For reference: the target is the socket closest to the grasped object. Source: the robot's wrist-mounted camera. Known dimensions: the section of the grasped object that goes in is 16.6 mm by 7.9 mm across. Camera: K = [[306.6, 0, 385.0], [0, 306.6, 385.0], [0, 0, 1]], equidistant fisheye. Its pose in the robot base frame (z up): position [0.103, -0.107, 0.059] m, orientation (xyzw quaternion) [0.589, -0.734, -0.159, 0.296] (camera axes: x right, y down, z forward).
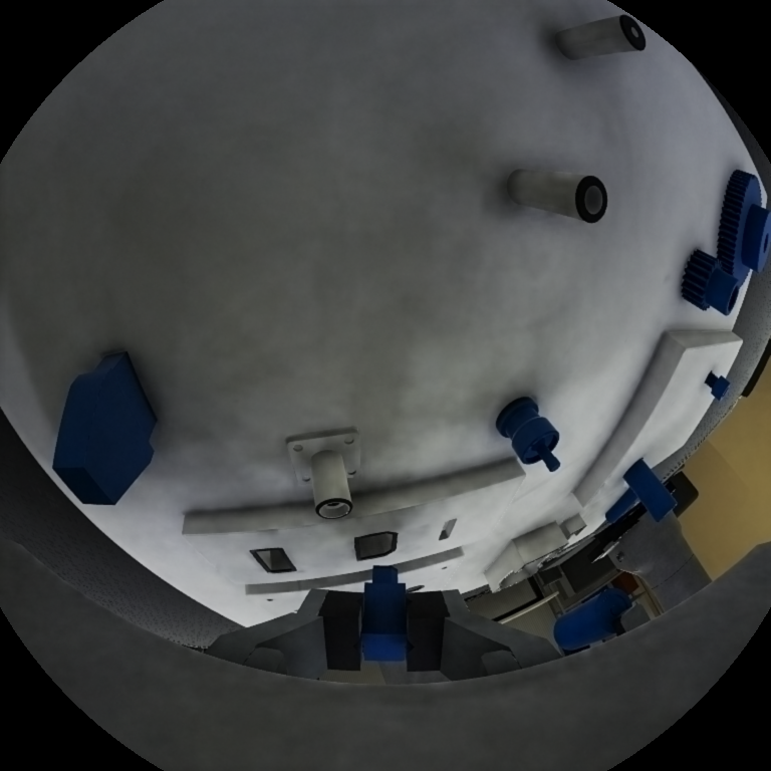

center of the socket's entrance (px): (376, 546)
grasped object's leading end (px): (385, 580)
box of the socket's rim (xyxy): [359, 533, 393, 559]
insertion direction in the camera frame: [-0.25, -0.58, 0.77]
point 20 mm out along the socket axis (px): (390, 597)
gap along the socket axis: 13.2 mm
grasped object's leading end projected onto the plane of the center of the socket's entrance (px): (376, 547)
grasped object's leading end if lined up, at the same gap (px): (385, 579)
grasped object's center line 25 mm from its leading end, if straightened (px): (405, 647)

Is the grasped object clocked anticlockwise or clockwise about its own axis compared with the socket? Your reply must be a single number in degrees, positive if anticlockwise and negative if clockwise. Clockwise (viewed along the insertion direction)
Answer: -1

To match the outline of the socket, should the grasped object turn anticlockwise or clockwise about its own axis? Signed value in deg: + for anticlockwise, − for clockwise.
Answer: 1

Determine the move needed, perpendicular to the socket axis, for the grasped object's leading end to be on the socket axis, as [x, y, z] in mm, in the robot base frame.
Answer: [0.4, -0.1, 0.0]

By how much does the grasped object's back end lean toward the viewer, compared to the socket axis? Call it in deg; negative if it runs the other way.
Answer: 21

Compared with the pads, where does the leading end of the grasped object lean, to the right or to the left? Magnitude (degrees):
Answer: 0°

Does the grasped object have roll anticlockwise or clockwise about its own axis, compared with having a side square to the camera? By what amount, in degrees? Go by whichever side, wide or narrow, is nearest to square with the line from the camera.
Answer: 0°

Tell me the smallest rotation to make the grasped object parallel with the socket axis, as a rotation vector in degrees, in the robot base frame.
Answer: [12, -22, 0]

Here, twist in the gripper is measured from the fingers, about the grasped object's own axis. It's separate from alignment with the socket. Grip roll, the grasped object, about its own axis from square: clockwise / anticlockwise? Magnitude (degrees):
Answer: 0°

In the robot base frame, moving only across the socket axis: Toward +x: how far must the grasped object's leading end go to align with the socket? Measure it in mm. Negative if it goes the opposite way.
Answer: 0.4

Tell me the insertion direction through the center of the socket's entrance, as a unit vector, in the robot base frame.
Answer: [0.00, 0.00, -1.00]

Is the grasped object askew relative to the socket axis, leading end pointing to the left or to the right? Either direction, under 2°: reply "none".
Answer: right

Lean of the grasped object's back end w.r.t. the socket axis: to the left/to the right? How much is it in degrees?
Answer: left, 13°
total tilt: 25°
